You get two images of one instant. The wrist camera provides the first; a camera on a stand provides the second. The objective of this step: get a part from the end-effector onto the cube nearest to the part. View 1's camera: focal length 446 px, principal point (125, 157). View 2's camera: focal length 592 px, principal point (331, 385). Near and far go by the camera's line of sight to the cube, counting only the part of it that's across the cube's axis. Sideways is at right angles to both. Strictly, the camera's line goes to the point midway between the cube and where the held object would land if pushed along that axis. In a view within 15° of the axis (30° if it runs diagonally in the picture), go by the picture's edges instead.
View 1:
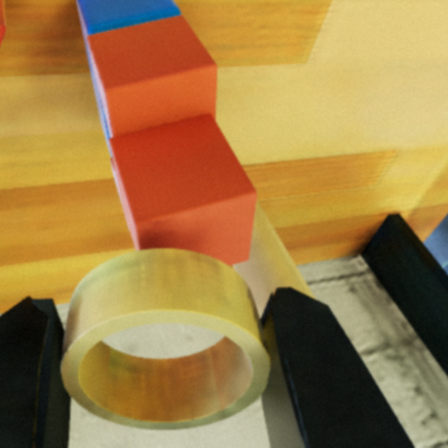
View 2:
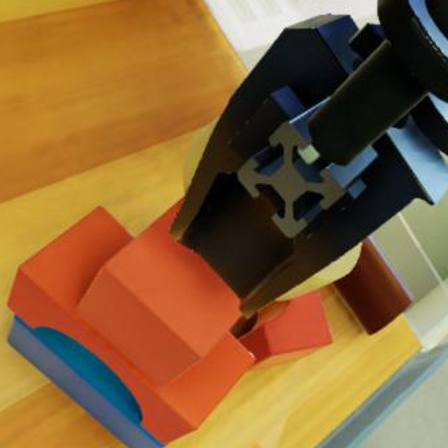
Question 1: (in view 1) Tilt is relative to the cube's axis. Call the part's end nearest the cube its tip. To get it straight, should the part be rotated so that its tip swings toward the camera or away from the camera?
Toward the camera

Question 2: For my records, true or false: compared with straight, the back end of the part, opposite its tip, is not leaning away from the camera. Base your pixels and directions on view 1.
True

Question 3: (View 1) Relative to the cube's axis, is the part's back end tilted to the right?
no
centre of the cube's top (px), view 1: (198, 245)
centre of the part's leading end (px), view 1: (161, 314)
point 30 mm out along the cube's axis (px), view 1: (250, 366)
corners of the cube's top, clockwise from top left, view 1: (135, 225), (259, 192), (250, 261), (147, 291)
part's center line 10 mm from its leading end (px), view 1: (163, 355)
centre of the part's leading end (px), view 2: (256, 214)
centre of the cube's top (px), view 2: (194, 273)
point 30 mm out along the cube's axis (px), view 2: (251, 216)
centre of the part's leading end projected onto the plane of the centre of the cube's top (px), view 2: (230, 240)
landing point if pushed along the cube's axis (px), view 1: (144, 260)
